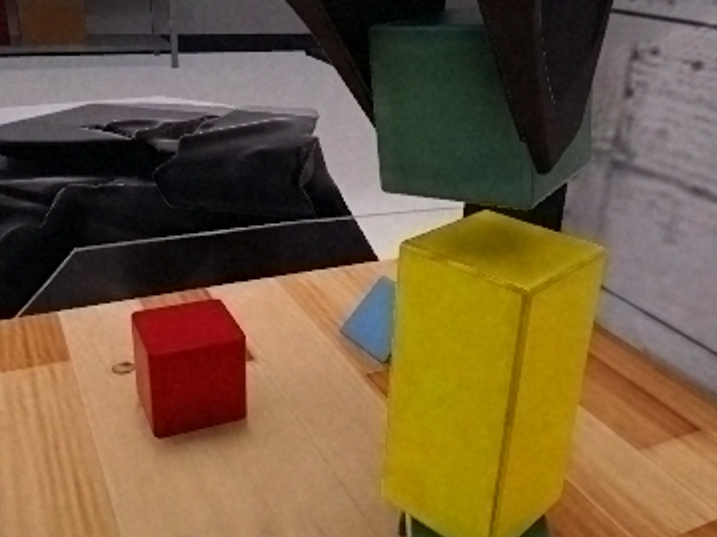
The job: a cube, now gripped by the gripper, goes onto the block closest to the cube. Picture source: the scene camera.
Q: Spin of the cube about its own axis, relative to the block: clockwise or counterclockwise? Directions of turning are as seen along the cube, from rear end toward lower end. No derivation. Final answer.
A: Counterclockwise
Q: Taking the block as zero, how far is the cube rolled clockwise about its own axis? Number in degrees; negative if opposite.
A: -8
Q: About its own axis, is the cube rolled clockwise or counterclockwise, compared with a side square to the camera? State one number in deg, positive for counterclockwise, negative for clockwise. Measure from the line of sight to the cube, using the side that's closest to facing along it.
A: -27
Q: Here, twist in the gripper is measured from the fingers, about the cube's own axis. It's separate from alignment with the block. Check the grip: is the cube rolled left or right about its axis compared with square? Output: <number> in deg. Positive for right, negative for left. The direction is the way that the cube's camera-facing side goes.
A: 9
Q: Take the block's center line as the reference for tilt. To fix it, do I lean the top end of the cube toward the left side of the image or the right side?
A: Right side
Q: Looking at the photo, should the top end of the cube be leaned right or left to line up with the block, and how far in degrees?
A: Right, 8°
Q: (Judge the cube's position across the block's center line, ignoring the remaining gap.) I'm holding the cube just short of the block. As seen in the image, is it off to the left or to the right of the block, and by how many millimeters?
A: To the left, 4.3 mm
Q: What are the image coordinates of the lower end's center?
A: (488, 179)
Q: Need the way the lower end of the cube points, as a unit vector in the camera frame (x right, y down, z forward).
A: [0.08, 0.93, 0.37]
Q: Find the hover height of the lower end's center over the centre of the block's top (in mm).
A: 11.8 mm
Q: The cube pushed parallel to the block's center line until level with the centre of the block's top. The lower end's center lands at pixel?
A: (481, 238)
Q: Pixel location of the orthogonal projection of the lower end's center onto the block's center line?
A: (511, 183)
